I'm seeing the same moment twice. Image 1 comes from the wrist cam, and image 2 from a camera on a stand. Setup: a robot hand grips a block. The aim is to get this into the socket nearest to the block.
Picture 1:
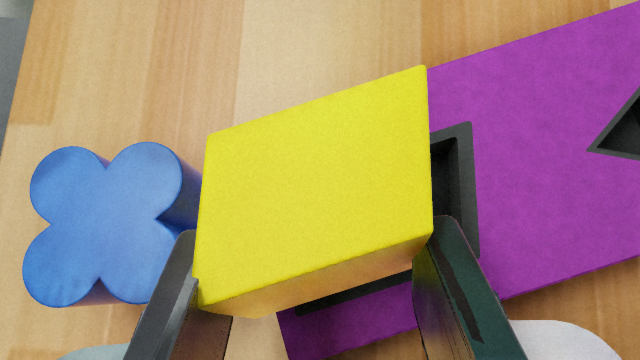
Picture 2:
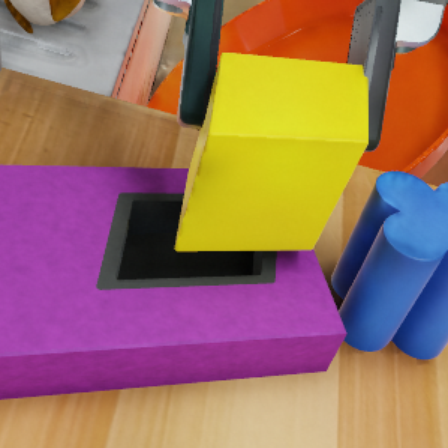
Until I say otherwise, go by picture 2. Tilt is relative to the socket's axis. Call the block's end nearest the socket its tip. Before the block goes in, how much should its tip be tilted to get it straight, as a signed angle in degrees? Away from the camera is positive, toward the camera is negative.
-3.4°

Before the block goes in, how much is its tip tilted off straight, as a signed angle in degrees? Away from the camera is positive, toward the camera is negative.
+3.4°

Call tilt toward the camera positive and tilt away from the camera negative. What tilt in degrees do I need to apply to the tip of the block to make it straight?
+3.4°

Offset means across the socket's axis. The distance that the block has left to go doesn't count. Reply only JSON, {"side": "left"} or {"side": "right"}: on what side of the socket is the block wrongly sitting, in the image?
{"side": "right"}

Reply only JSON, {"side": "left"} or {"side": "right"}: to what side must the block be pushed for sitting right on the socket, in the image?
{"side": "left"}

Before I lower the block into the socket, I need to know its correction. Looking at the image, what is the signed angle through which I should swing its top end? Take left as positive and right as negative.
2.6°

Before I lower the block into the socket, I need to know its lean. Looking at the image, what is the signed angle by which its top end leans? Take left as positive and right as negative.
-2.6°

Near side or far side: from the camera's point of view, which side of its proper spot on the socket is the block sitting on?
Far side

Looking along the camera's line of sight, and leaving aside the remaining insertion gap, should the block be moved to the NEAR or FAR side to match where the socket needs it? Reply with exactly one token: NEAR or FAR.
NEAR
